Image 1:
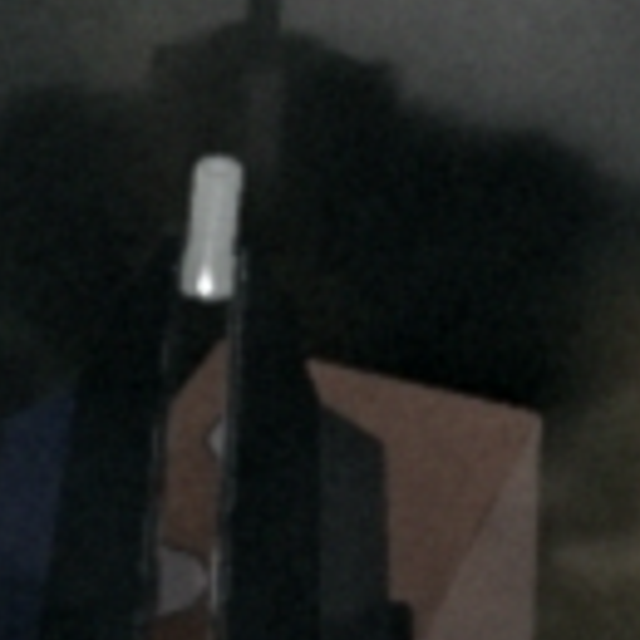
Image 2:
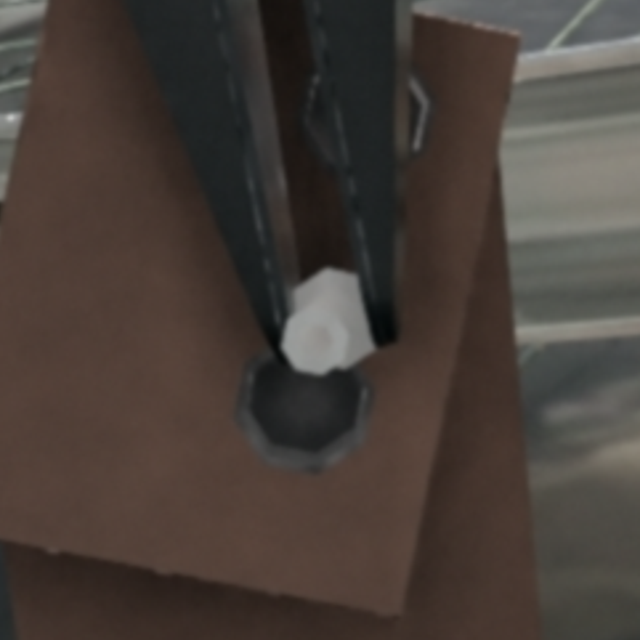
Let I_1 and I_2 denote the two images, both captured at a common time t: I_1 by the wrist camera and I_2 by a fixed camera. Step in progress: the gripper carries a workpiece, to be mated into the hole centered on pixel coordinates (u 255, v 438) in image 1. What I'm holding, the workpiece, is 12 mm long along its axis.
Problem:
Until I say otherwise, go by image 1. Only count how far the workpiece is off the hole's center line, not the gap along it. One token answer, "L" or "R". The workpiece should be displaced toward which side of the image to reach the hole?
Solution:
R

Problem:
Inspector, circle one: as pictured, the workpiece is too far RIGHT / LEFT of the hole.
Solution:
Left

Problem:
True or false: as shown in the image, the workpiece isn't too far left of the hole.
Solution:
False

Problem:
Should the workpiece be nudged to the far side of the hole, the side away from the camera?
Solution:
Yes

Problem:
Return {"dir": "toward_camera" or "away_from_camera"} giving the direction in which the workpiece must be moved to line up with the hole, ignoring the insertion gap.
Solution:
{"dir": "away_from_camera"}

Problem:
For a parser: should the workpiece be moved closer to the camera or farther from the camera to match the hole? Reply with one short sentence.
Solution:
It should be moved farther from the camera.

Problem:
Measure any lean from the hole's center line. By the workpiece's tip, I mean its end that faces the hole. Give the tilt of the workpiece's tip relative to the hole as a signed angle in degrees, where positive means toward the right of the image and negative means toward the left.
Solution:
-7°

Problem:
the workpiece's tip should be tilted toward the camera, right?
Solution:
no
